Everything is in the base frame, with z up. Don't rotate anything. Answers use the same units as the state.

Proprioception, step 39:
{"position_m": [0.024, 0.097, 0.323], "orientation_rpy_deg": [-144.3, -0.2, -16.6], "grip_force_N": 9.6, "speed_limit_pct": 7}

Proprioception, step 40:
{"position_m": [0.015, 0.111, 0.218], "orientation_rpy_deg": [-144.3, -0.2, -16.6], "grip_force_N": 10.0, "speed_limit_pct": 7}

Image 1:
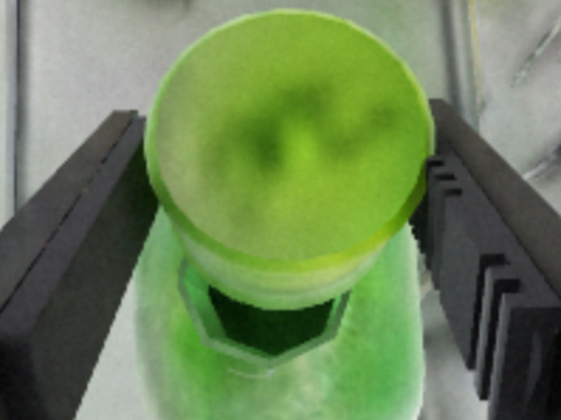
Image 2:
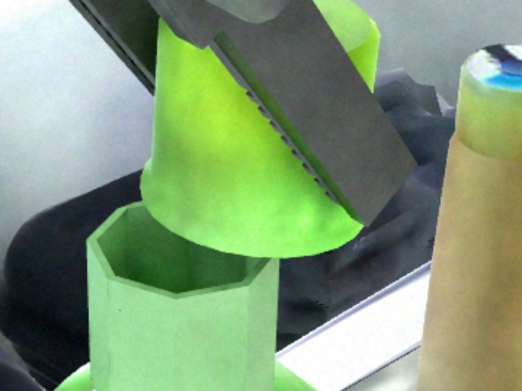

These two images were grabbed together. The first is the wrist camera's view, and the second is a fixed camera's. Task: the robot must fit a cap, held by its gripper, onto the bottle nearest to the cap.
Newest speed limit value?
7%
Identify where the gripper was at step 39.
[0.024, 0.097, 0.323]
